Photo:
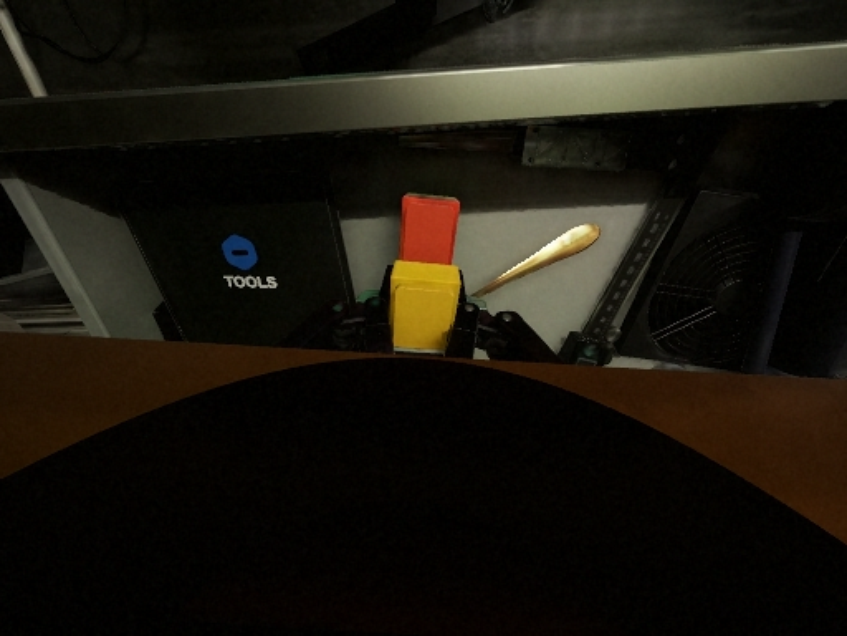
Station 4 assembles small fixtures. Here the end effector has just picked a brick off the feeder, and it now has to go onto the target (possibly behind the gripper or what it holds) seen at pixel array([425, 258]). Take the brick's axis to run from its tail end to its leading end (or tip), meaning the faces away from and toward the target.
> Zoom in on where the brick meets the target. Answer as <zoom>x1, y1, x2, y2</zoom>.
<zoom>260, 90, 590, 420</zoom>
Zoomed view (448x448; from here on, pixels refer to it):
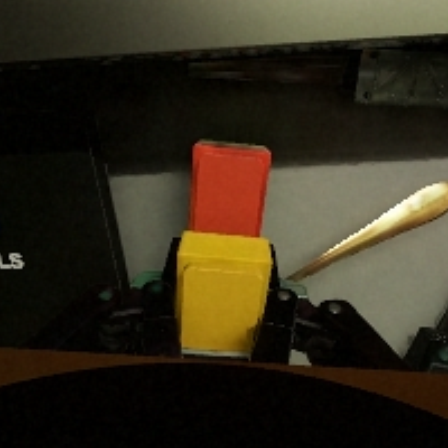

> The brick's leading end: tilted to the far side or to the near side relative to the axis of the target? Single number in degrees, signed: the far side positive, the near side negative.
-8

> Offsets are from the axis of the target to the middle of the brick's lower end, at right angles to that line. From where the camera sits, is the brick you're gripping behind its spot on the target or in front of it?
Behind

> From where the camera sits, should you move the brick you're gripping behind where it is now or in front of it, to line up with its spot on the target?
In front

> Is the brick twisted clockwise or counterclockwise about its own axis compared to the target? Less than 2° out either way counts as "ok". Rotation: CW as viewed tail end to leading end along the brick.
ok

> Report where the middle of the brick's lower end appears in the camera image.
x=219, y=305

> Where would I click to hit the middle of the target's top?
x=224, y=228

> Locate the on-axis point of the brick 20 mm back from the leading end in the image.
x=216, y=335

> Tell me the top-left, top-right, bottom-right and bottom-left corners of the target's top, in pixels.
x=197, y=152, x=265, y=159, x=248, y=294, x=188, y=288

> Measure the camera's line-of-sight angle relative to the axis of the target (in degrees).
14°

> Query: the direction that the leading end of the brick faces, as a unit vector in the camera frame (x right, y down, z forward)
[0.03, -0.55, 0.83]

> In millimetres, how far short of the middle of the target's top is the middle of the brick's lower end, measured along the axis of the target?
Unclear from nearly end-on: roughly 5 to 24 mm. A side view would settle it.

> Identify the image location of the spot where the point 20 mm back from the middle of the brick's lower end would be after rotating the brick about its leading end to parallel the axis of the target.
x=217, y=328
